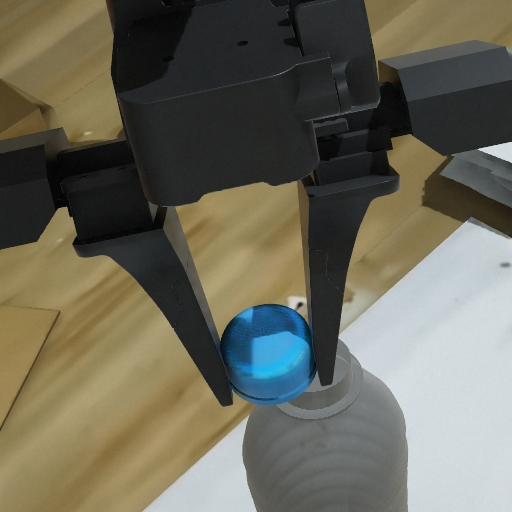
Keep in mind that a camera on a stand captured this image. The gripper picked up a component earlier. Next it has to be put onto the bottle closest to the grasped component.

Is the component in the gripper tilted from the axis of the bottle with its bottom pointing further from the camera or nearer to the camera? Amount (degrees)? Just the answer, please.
4° further
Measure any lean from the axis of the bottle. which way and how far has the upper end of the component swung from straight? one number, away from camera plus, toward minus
-4°
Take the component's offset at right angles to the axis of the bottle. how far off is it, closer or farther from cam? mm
closer, 1.1 mm
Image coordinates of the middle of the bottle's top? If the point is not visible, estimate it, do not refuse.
(313, 361)
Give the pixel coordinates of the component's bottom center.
(271, 366)
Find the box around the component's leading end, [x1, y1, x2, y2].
[226, 329, 317, 405]
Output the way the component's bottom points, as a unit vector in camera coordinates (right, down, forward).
[0.17, 0.64, 0.75]
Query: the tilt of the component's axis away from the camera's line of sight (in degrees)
36
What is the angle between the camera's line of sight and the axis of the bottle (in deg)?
39
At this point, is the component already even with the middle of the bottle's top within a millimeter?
no
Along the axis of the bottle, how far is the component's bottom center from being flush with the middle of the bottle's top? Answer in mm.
4.1 mm
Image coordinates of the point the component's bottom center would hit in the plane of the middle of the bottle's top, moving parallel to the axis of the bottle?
(273, 373)
